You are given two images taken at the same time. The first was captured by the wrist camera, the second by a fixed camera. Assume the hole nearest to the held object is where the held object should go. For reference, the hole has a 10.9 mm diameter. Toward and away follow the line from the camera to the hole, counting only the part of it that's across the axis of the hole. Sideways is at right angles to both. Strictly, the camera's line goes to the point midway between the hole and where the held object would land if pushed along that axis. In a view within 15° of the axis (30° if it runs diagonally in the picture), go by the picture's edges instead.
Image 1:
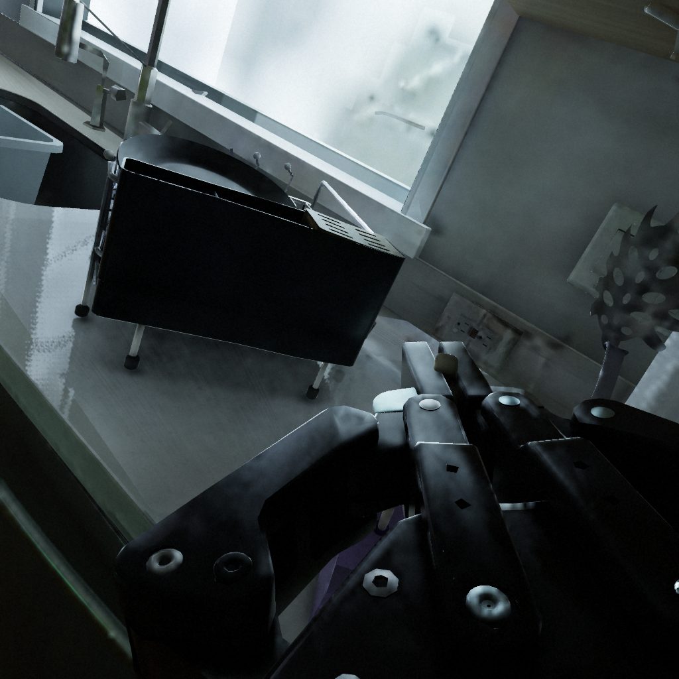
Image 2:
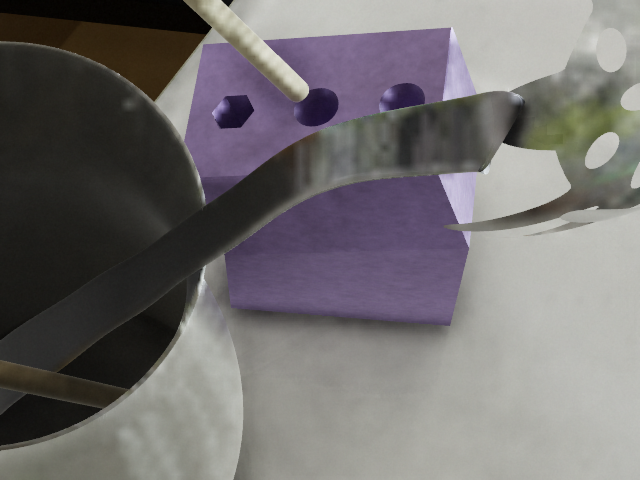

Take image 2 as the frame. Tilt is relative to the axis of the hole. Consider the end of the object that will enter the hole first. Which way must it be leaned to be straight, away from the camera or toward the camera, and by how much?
Away from the camera, 13°
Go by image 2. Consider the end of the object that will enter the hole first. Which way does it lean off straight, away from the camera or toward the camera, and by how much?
Toward the camera, 13°
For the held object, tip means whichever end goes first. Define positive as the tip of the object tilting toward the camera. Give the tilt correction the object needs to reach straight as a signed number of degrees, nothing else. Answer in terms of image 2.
-13
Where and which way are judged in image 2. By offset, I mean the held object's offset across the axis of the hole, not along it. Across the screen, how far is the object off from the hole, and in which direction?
1.7 mm to the left
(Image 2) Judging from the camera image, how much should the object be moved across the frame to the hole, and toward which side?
1.7 mm toward the right
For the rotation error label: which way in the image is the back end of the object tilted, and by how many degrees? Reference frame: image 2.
Left, 16°
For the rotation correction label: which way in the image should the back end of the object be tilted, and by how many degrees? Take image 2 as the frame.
Right, 16°
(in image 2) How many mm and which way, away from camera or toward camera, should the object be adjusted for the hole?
1.0 mm toward the camera.
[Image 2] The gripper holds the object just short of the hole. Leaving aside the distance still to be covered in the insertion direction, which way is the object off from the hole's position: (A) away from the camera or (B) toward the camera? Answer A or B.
A
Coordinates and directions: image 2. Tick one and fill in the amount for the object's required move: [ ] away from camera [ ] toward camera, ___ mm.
Toward camera, 1.0 mm
